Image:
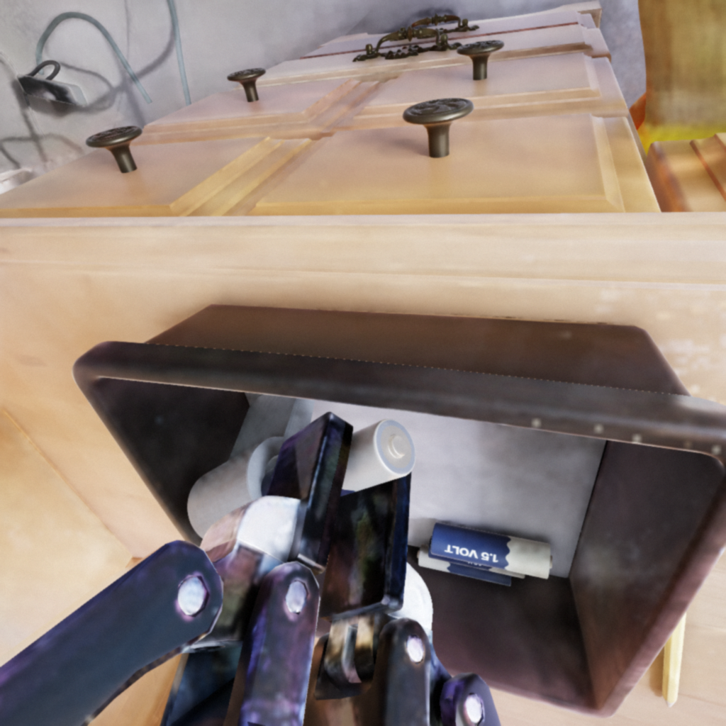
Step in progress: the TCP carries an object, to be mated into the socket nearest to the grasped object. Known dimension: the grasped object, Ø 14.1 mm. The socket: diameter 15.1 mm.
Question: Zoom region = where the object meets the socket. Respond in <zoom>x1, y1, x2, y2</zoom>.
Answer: <zoom>260, 420, 440, 600</zoom>
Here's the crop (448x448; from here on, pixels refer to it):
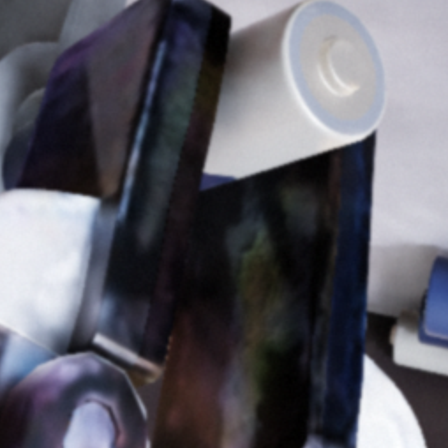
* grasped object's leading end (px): (50, 175)
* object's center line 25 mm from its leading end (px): (179, 127)
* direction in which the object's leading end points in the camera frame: [-0.67, 0.38, 0.64]
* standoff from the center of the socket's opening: 1 mm
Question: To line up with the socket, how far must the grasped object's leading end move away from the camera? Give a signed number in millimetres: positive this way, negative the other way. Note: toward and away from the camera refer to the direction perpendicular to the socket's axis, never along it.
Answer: +4
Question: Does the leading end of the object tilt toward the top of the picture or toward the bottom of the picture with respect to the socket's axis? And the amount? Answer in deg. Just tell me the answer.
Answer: 1.4° up
